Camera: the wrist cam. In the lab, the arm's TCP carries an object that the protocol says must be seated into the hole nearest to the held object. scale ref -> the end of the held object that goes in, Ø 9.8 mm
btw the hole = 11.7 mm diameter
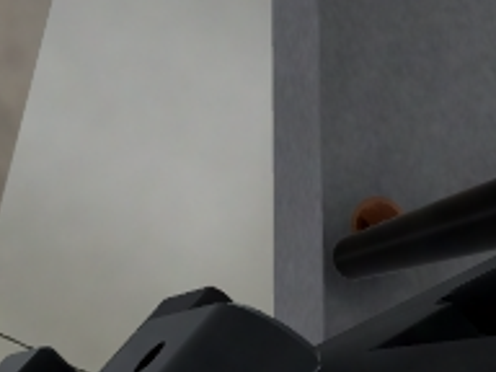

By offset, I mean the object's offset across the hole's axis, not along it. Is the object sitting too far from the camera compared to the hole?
No
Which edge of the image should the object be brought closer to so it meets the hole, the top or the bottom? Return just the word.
top
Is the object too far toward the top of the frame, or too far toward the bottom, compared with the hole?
Too far toward the bottom
